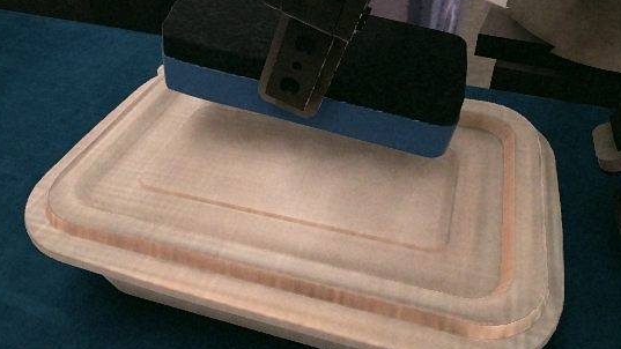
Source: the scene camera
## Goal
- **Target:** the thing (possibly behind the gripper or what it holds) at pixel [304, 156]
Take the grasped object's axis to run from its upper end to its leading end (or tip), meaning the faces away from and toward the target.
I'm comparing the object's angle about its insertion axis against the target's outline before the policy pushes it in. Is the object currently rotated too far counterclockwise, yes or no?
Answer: Yes.
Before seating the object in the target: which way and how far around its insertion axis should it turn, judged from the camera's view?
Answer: clockwise 2°
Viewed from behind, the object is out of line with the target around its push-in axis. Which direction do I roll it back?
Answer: Clockwise
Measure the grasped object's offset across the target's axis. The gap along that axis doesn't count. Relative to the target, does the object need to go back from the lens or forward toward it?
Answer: Forward toward the lens, 27.5 mm.
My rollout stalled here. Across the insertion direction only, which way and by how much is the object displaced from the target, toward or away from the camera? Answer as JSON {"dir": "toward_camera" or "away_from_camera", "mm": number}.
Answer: {"dir": "away_from_camera", "mm": 27.5}
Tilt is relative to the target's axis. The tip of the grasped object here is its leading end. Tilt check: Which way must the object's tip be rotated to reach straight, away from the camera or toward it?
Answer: The tip must be rotated 2° toward the camera.
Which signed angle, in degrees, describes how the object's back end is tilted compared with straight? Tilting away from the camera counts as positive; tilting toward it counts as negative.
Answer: -2°
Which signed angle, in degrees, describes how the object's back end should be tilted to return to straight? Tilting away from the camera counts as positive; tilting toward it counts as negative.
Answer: +2°
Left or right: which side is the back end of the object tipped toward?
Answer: Right
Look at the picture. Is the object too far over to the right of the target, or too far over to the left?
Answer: right
